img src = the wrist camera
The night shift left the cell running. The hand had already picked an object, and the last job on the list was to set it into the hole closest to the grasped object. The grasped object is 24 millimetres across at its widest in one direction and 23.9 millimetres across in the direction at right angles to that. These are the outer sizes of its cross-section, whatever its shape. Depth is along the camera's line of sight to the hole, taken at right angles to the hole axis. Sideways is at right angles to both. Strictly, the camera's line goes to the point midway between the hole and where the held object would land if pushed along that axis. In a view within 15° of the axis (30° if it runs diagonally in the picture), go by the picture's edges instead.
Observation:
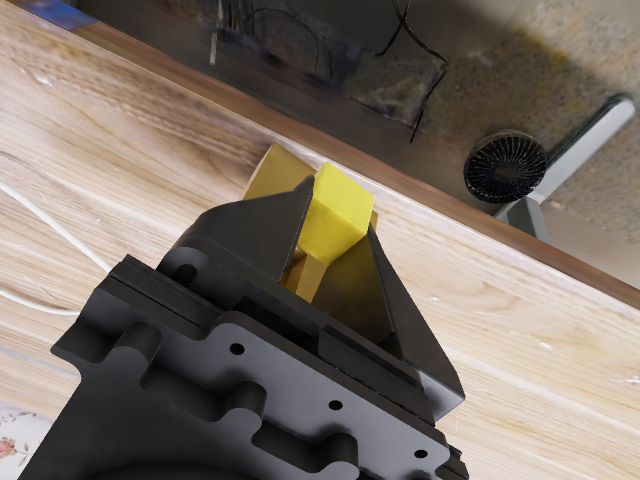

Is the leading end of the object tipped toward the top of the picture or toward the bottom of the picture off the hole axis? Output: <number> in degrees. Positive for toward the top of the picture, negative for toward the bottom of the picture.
-0.3
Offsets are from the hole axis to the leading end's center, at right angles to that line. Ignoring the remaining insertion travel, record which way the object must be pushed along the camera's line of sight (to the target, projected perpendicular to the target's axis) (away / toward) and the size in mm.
Toward, 3.5 mm
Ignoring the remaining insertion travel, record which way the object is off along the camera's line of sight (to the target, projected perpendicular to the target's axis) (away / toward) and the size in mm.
Away, 3.5 mm
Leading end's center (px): (310, 231)
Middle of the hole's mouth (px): (276, 260)
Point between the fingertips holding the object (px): (332, 208)
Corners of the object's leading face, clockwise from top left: (294, 197), (339, 229), (328, 268), (277, 233)
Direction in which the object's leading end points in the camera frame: [-0.56, 0.53, 0.64]
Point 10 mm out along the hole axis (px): (288, 248)
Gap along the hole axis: 22.3 mm
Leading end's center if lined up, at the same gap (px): (303, 232)
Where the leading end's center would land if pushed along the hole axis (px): (283, 258)
